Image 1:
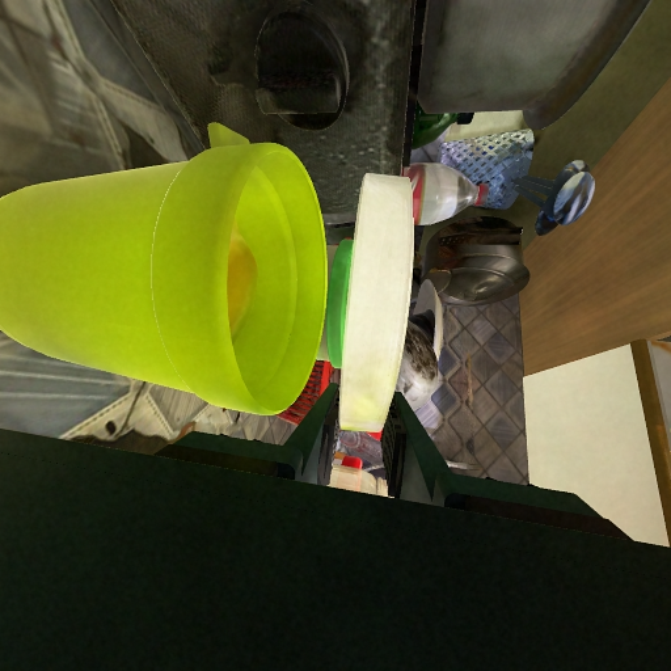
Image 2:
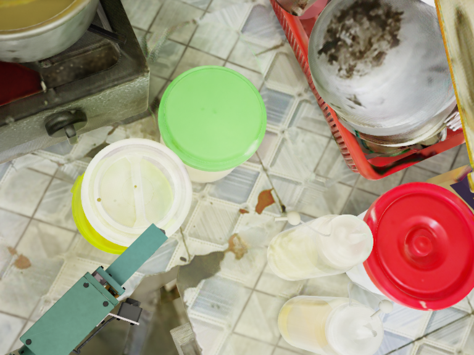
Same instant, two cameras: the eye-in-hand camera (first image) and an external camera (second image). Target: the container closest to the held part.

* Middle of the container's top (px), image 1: [298, 292]
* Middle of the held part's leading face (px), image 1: [353, 308]
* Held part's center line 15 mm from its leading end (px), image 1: [380, 310]
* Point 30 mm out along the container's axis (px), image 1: [356, 295]
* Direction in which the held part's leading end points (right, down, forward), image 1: [-0.99, -0.10, 0.09]
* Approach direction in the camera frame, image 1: [-0.98, -0.09, 0.20]
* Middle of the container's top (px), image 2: [123, 203]
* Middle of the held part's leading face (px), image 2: [136, 193]
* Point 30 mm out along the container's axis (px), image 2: [122, 200]
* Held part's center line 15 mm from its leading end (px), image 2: [138, 190]
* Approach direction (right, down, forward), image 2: [-0.16, 0.18, 0.97]
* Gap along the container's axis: 26 mm
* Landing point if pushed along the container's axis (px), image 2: [137, 197]
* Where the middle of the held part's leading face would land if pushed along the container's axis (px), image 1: [308, 305]

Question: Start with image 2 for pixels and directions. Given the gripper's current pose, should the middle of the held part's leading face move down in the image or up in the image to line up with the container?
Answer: Down

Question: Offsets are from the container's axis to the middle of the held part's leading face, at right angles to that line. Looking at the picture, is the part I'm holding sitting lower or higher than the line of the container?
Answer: higher

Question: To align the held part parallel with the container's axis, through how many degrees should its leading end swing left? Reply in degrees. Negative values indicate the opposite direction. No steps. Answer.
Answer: -5

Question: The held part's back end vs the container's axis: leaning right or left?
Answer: Right

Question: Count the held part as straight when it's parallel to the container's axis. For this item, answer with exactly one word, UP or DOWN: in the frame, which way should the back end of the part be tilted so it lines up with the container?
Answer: DOWN

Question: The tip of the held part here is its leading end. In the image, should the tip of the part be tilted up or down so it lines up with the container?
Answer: up

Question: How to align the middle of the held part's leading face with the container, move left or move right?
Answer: Left

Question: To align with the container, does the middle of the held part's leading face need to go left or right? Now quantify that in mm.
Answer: 16 mm left

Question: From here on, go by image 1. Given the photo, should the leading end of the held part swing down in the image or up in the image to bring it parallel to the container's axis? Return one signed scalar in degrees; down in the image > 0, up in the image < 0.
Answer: +1

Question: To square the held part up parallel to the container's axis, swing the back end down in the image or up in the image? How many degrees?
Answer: 1 degree up
